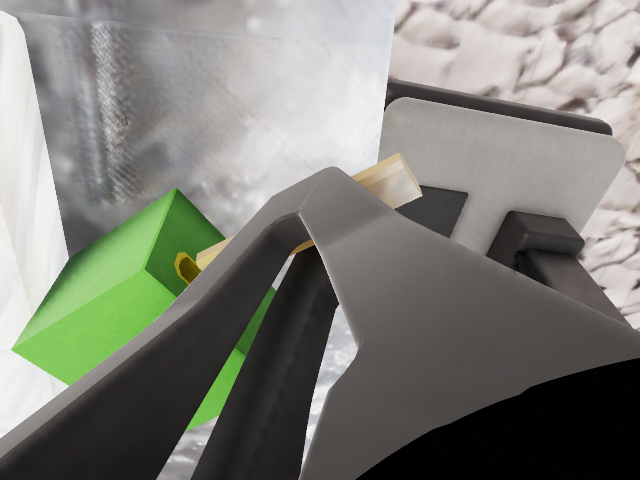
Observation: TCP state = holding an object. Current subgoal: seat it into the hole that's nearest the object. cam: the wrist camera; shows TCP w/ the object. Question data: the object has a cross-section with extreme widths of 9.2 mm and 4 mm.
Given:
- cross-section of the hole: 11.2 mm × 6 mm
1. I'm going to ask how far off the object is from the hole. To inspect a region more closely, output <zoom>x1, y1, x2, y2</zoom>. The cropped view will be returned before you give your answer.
<zoom>160, 220, 260, 320</zoom>
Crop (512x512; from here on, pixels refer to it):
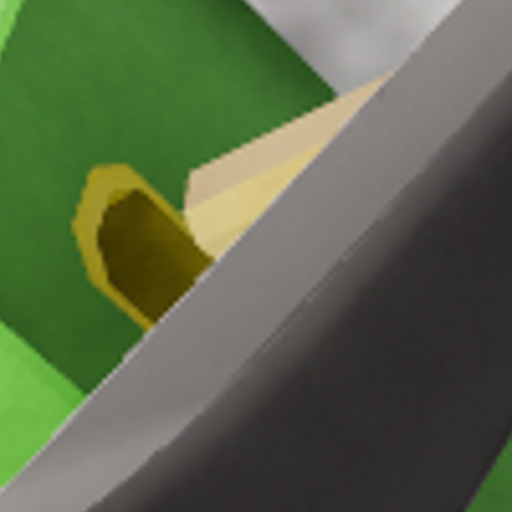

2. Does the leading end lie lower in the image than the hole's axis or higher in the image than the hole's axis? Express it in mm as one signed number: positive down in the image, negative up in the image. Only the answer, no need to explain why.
-0.4

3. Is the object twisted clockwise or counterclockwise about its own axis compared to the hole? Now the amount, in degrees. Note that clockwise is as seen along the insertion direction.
9° counterclockwise

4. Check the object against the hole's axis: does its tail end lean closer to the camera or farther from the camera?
Closer

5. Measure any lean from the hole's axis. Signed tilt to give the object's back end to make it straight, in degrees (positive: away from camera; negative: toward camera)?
+5°

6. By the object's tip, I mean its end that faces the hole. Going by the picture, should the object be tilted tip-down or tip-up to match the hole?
tip-down

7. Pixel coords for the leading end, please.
(267, 255)

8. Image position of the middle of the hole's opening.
(201, 305)

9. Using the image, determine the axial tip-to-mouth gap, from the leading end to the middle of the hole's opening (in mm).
3.5

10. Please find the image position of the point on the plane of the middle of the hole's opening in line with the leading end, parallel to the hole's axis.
(199, 294)
